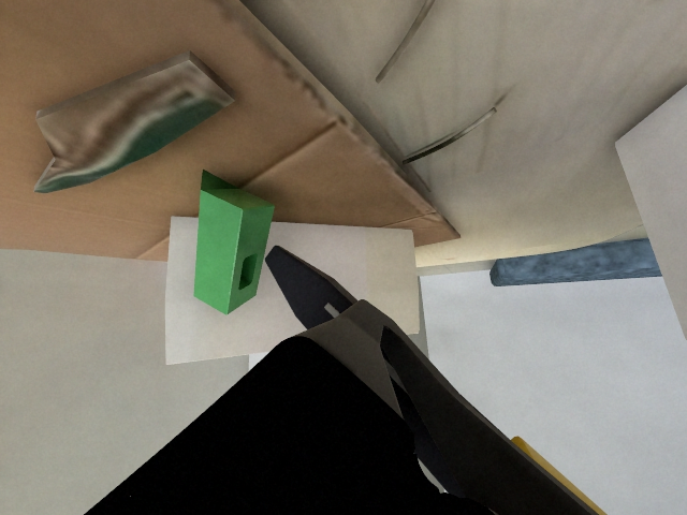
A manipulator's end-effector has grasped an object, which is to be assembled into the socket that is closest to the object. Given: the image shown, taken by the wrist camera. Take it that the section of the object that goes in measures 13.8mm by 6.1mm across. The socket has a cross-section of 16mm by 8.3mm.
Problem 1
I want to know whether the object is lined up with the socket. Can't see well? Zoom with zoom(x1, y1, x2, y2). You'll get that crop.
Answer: zoom(210, 130, 410, 330)
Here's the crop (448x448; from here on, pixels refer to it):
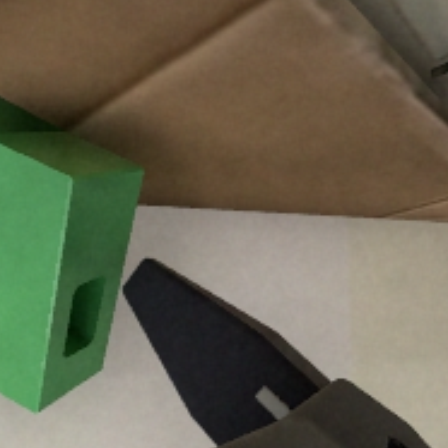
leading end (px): (135, 272)
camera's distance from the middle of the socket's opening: 10.0 cm
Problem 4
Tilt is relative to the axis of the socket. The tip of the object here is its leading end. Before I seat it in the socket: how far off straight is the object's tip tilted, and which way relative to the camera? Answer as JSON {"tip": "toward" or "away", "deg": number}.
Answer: {"tip": "away", "deg": 2.3}
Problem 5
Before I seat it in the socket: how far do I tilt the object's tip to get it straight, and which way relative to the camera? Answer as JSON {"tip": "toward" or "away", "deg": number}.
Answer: {"tip": "toward", "deg": 2.3}
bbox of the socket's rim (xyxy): [62, 273, 106, 360]
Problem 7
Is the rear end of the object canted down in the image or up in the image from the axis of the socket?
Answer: down
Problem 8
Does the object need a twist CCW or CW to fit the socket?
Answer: It needs a 16.2° twist CCW.
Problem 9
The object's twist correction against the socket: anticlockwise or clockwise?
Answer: The twist correction is anticlockwise.
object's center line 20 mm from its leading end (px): (209, 348)
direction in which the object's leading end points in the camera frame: [-0.72, -0.65, 0.26]
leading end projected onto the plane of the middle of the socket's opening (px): (105, 257)
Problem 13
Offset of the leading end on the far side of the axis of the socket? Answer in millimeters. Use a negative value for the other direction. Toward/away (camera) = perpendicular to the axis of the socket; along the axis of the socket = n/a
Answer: -5
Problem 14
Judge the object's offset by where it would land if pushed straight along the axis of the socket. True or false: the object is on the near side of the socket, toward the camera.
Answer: True
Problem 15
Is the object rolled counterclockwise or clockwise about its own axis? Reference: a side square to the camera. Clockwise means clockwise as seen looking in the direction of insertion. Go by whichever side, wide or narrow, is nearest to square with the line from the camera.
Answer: counterclockwise
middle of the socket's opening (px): (84, 317)
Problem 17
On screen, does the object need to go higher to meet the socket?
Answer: No
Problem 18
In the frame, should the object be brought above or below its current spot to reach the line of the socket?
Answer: Below
